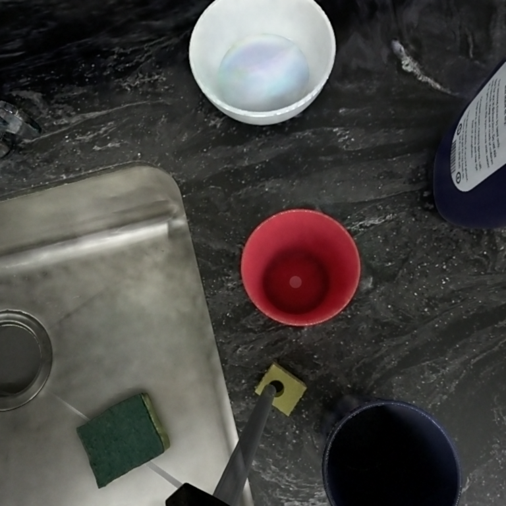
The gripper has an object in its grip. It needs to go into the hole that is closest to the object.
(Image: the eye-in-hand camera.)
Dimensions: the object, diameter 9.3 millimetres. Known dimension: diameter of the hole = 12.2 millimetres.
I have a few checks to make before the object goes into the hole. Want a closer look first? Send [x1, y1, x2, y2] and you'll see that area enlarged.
[210, 330, 310, 430]
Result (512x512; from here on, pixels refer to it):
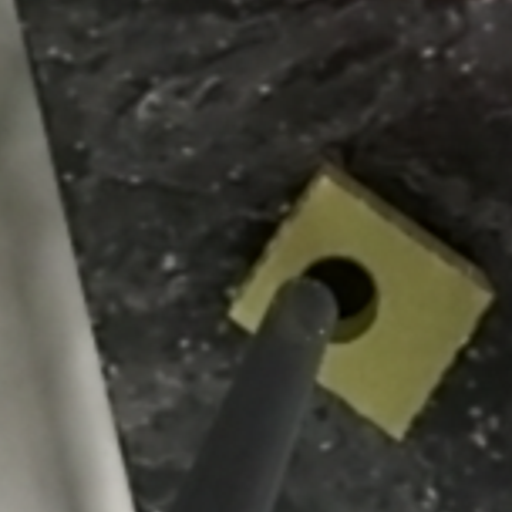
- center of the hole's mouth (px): (336, 299)
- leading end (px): (303, 311)
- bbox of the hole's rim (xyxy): [293, 255, 379, 344]
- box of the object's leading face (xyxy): [269, 276, 336, 345]
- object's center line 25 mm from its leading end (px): (285, 353)
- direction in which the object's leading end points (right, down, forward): [0.12, 0.08, 0.99]
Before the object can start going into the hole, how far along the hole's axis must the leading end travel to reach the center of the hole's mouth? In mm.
Can't tell exactly from nearly end-on: probably 0 to 21 mm. A side view would settle it.
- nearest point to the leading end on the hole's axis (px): (335, 306)
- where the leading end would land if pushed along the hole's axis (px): (304, 304)
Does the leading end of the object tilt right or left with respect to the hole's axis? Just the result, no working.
right
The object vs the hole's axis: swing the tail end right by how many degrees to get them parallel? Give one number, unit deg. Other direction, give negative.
4.0
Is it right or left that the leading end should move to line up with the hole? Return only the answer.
right
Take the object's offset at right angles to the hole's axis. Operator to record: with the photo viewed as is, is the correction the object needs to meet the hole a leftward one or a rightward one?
Rightward
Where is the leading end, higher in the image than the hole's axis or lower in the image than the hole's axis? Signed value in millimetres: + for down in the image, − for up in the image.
0.7
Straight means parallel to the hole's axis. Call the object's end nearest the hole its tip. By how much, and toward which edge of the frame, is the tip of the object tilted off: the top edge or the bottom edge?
6.2° toward the top edge
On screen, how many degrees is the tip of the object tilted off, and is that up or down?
6.2°, up
